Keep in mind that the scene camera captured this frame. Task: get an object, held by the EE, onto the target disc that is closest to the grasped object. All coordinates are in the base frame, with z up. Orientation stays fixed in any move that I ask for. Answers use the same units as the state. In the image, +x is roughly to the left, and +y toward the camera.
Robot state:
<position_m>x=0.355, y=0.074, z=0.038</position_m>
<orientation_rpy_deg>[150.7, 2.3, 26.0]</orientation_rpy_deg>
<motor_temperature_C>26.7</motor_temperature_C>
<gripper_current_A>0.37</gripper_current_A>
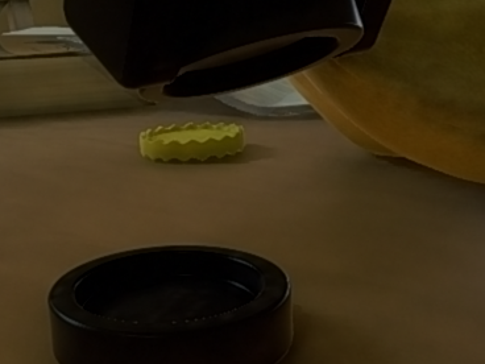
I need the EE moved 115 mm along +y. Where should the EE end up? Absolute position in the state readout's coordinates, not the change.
x=0.355, y=0.189, z=0.038

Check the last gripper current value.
0.37 A

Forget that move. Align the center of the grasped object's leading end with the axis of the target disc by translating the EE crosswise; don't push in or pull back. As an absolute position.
x=0.369, y=0.083, z=0.038
